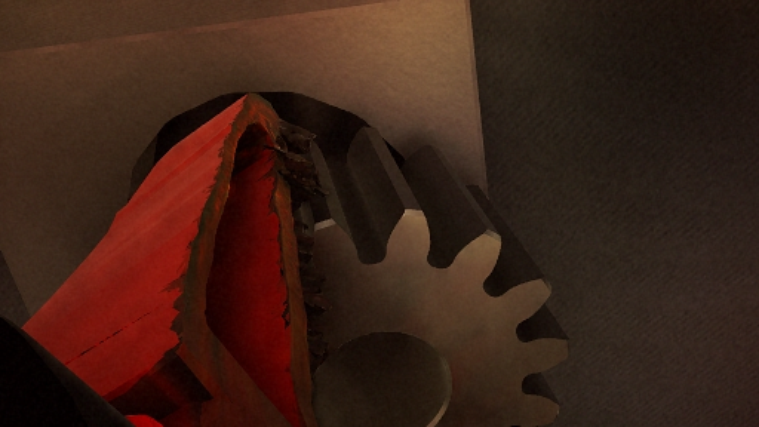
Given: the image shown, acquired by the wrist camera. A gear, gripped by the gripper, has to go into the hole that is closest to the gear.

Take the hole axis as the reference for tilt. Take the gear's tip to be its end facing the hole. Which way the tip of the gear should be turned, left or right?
It should be turned to the right.

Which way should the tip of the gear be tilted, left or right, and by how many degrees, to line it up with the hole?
Right, 11 degrees

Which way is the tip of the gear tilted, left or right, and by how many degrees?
Left, 11 degrees

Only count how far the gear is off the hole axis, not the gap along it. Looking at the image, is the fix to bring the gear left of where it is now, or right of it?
The fix is to bring it left.

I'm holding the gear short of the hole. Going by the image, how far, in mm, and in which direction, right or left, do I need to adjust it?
10.5 mm, left

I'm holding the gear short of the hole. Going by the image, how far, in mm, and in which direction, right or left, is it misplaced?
10.5 mm, right

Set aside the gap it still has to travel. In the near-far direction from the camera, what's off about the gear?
It's too near the camera.

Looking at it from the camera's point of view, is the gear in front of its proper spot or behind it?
front

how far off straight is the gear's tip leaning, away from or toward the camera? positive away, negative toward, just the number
+9°

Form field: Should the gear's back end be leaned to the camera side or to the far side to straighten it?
The back end should be leaned 9° to the far side.
